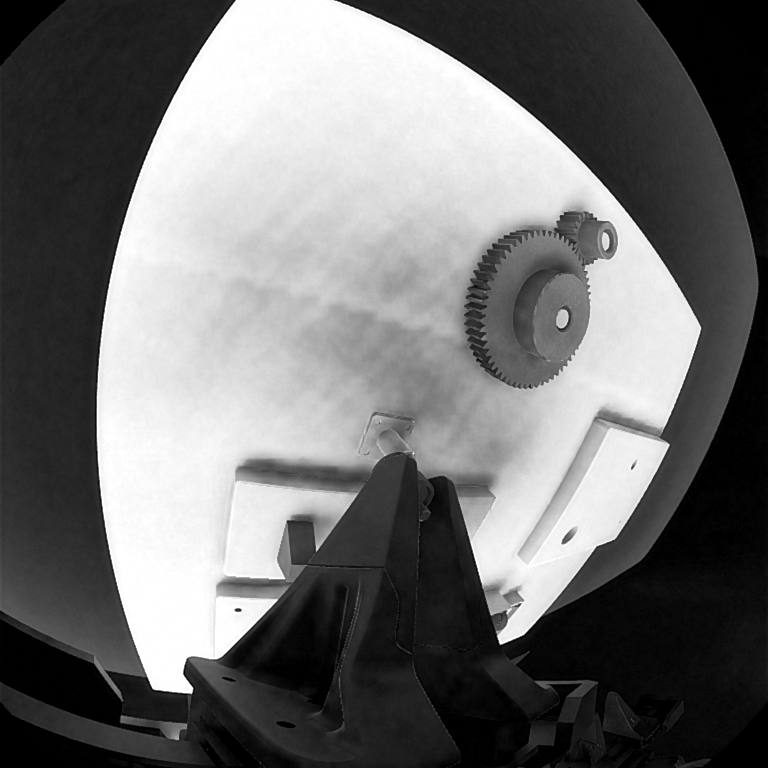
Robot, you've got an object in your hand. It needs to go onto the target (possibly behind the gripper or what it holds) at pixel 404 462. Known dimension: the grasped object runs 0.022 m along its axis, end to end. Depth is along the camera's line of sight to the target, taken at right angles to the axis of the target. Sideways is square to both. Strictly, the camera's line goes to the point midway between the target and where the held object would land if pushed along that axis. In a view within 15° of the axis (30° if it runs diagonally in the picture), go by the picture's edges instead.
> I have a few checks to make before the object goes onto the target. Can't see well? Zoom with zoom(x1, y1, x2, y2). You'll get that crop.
zoom(350, 420, 470, 540)
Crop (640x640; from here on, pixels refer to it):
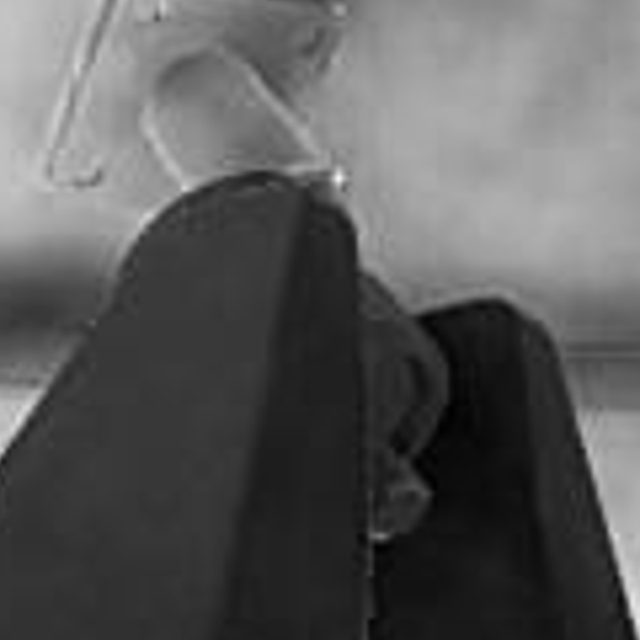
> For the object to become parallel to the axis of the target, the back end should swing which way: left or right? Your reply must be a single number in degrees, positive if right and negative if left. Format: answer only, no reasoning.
0
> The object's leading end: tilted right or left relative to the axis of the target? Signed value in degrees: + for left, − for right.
0
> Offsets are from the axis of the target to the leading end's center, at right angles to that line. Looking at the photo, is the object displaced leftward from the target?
Yes
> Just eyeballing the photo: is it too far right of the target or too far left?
It's too far left.
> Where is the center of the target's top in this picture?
(291, 224)
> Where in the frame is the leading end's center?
(228, 272)
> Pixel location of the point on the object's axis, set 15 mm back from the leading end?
(337, 427)
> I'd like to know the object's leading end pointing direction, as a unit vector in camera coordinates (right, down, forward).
[-0.36, -0.35, 0.86]
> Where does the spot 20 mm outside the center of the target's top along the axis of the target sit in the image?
(445, 421)
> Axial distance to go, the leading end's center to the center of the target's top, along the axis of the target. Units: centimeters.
0.31 cm
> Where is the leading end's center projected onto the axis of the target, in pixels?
(312, 251)
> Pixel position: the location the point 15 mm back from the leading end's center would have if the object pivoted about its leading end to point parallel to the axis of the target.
(337, 427)
